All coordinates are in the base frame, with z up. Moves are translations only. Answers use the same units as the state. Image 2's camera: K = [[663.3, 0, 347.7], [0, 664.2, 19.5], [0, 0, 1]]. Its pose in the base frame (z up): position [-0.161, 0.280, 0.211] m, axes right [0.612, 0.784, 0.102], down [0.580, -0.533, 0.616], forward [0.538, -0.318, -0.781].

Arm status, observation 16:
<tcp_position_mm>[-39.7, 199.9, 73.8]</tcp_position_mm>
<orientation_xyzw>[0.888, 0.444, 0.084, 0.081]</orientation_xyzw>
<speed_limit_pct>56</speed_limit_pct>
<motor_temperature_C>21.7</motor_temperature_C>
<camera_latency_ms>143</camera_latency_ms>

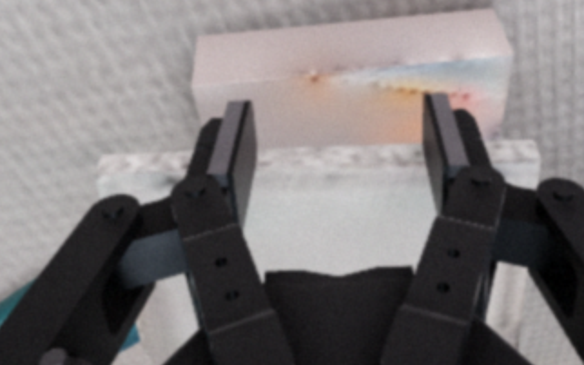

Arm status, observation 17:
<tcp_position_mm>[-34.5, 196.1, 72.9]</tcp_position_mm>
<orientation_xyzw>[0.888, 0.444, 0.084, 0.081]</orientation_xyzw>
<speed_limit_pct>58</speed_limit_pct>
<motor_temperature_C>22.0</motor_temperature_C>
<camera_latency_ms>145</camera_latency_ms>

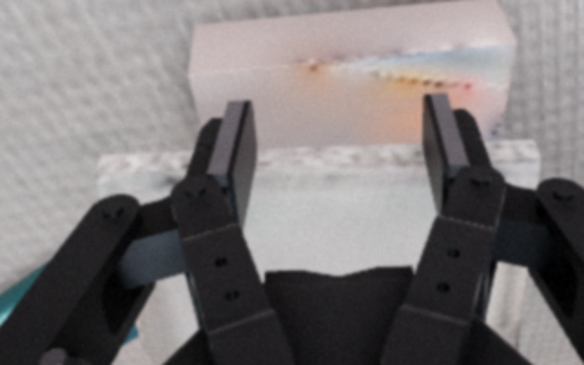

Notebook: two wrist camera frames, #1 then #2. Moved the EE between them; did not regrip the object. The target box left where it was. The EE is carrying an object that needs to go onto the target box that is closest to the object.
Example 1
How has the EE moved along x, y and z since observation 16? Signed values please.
[5.2, -3.8, -0.9]
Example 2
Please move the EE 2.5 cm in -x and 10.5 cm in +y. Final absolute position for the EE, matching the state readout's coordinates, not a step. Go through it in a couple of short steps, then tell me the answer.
Now at [-34.5, 196.1, 72.9]
Move by [-25.0, 105.0, 0.0]
x: -34.5 - 25.0 = -59.5
y: 196.1 + 105.0 = 301.1
z: 72.9 + 0.0 = 72.9
So: [-59.5, 301.1, 72.9]
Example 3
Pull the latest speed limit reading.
58%
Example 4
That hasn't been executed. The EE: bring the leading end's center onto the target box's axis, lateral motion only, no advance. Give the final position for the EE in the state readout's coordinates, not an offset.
[-28.5, 211.5, 72.9]
